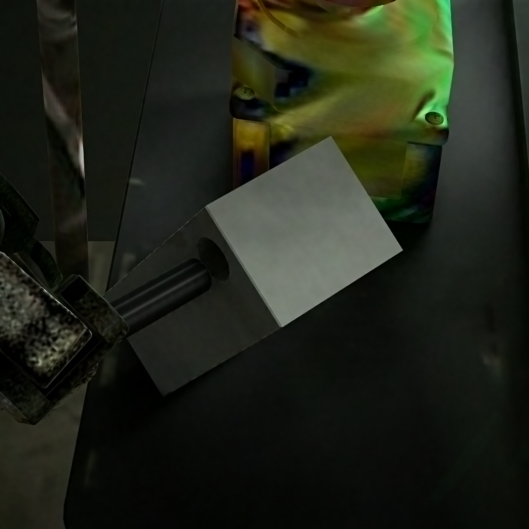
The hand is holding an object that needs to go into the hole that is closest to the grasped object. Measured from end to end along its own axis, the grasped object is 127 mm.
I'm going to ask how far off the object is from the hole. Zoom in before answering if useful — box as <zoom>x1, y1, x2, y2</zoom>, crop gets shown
<zoom>100, 220, 250, 370</zoom>
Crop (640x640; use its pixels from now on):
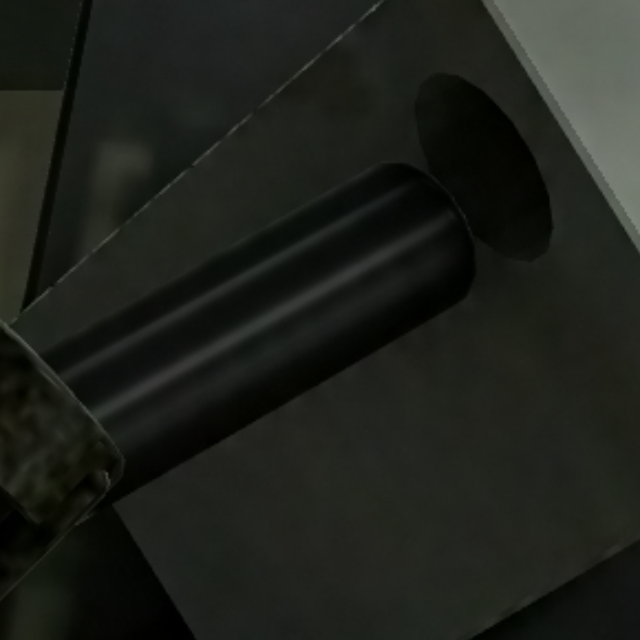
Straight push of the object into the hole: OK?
Not yet. Shift the object 1.7 mm toward the top of the picture and 2.5 mm to the near side. Then push it straight in.
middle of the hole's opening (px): (483,167)
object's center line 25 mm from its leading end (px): (142,391)
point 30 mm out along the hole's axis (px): (126,376)
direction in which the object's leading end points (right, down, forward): [0.74, -0.43, 0.52]
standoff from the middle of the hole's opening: 3.9 mm
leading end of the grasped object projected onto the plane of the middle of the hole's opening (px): (480,197)
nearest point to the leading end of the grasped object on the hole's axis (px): (438,193)
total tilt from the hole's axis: 2°
